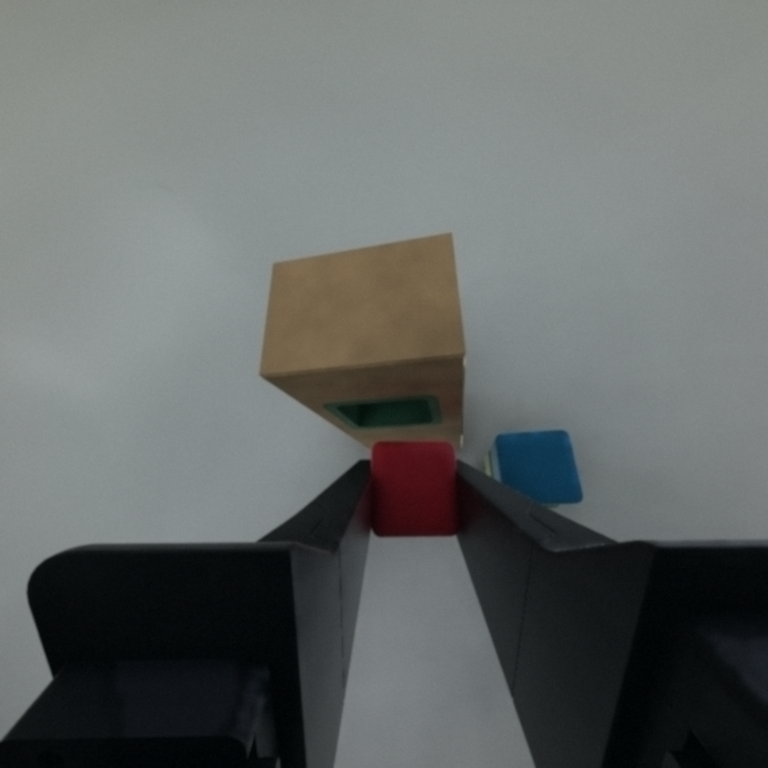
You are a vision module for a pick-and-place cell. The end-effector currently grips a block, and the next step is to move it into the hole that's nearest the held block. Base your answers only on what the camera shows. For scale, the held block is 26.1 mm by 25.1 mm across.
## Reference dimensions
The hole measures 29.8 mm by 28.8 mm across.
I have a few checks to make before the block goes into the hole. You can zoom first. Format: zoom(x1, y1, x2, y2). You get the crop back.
zoom(230, 310, 500, 580)
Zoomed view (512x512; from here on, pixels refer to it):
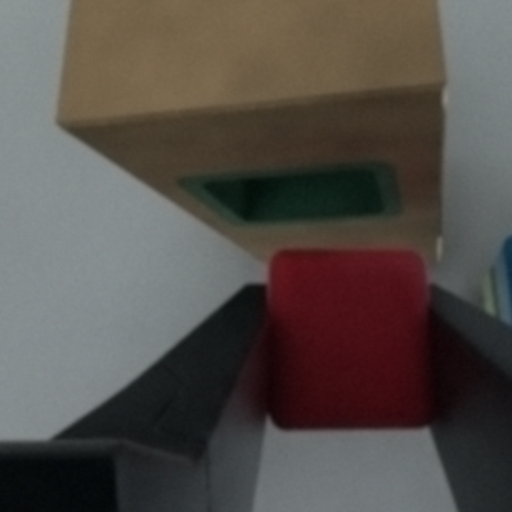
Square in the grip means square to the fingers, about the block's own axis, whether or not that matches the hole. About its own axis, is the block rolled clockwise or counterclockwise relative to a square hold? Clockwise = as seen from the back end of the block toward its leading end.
Clockwise
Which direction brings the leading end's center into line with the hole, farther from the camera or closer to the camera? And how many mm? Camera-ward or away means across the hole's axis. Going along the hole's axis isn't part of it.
0 mm
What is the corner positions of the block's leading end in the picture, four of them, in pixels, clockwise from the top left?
[271, 246], [427, 247], [392, 261], [267, 261]
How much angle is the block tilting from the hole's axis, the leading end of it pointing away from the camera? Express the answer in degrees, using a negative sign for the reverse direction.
-5
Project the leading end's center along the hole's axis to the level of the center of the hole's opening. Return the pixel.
[336, 199]
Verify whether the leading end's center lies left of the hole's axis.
No
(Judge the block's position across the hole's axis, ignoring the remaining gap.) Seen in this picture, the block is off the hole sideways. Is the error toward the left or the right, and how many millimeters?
Toward the right, 7 mm
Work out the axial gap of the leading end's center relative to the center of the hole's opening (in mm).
10 mm
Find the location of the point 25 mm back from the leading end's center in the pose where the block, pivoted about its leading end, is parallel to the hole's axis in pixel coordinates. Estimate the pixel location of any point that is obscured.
[345, 411]
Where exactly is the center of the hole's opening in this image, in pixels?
[300, 199]
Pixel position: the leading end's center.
[339, 255]
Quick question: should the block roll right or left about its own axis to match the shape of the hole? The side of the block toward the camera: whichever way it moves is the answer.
Left
